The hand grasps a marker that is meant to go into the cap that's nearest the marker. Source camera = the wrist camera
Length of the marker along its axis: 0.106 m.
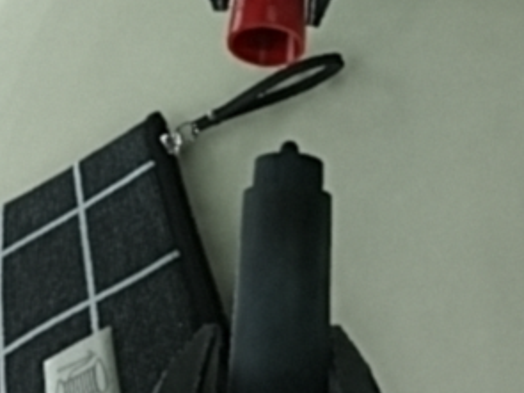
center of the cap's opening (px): [265, 46]
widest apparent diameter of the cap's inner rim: 68 px
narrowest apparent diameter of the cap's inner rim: 38 px
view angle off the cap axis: 56°
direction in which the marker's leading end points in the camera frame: [0.04, -0.87, 0.50]
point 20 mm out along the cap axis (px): [259, 120]
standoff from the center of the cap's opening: 24 mm
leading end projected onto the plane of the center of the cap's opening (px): [294, 48]
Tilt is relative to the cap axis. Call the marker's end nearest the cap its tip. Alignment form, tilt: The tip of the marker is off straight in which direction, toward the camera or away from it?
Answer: The tip is off straight by 5° toward the camera.
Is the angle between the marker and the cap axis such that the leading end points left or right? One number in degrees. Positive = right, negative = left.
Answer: -1
